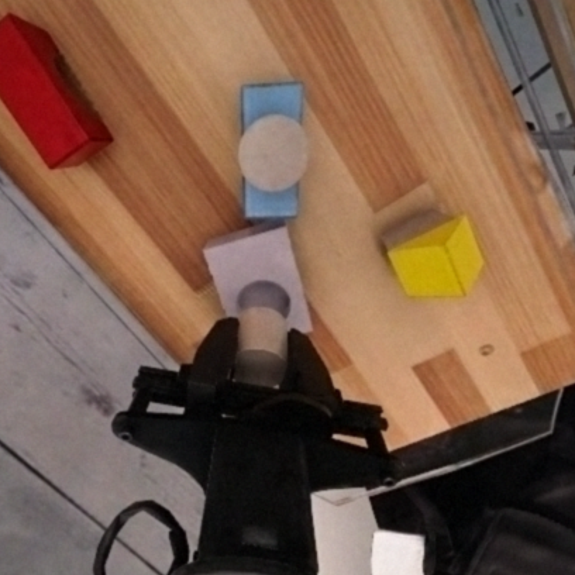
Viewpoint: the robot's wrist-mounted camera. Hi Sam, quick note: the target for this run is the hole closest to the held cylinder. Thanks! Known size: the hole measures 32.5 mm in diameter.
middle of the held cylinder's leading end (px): [260, 326]
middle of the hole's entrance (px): [262, 305]
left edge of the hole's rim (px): [235, 303]
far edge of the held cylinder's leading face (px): [259, 345]
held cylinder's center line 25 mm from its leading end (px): [258, 363]
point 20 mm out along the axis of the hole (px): [262, 321]
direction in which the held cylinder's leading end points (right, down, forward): [0.13, -0.61, 0.78]
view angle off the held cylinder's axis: 42.9 deg
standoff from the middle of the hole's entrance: 24.1 mm
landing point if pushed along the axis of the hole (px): [261, 306]
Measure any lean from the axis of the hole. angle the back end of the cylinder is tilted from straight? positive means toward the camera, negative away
-13.2°
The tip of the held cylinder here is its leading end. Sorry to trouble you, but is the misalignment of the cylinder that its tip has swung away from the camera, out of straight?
No
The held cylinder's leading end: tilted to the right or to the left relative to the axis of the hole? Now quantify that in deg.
right, 0.1 deg
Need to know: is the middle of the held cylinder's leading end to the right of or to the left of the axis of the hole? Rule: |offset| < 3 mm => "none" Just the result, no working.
none
